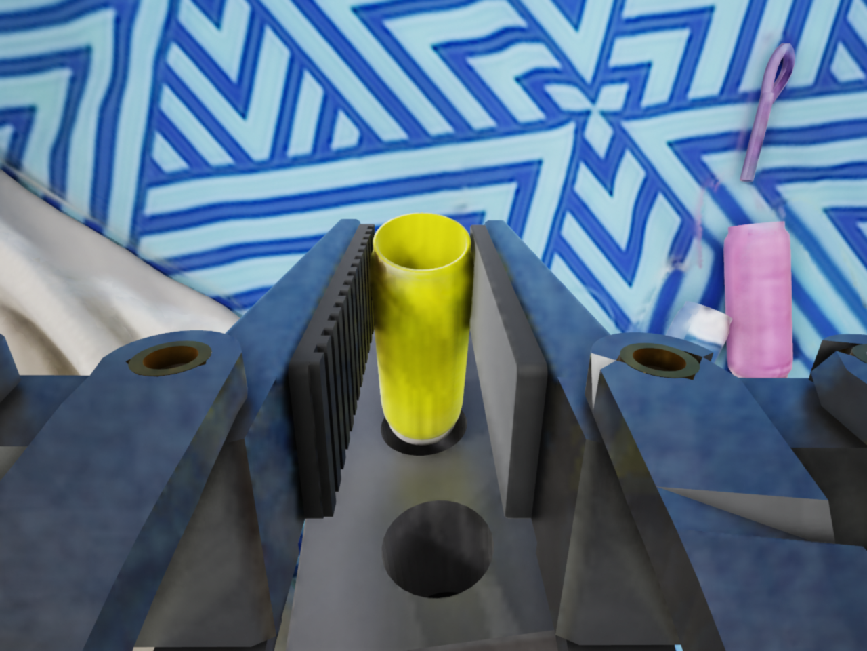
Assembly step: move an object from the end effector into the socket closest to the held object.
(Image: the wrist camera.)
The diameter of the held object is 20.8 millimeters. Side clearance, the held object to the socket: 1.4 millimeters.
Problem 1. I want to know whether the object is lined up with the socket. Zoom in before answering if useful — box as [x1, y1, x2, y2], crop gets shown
[210, 130, 600, 520]
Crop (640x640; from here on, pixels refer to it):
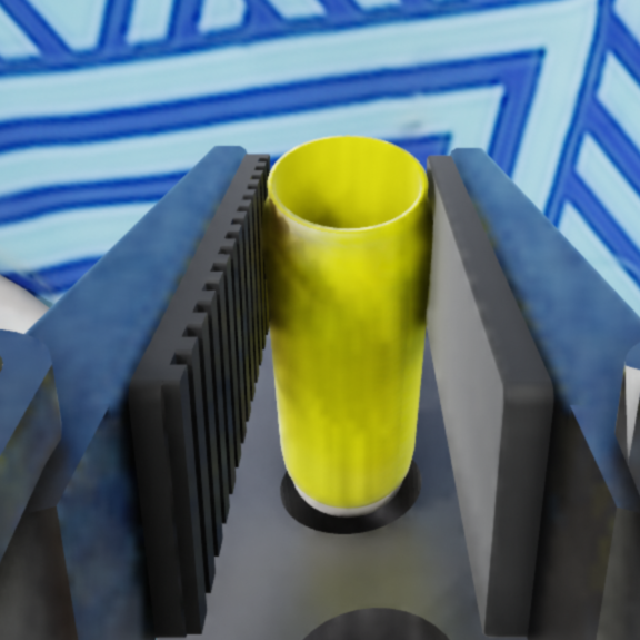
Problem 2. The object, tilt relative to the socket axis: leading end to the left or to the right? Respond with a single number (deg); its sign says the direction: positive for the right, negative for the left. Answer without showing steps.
-4
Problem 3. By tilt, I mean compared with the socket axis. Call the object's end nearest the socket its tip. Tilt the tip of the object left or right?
Right
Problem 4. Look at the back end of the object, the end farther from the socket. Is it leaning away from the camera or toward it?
Toward it
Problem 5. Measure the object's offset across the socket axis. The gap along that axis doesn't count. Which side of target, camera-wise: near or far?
Near.
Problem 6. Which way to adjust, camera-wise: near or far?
Far.
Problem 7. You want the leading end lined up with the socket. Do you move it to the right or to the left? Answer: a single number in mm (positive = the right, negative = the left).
0
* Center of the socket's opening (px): (350, 483)
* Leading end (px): (347, 467)
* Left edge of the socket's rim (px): (279, 491)
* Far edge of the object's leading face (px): (343, 422)
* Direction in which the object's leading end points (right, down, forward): [-0.02, 0.69, 0.72]
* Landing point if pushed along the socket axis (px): (350, 491)
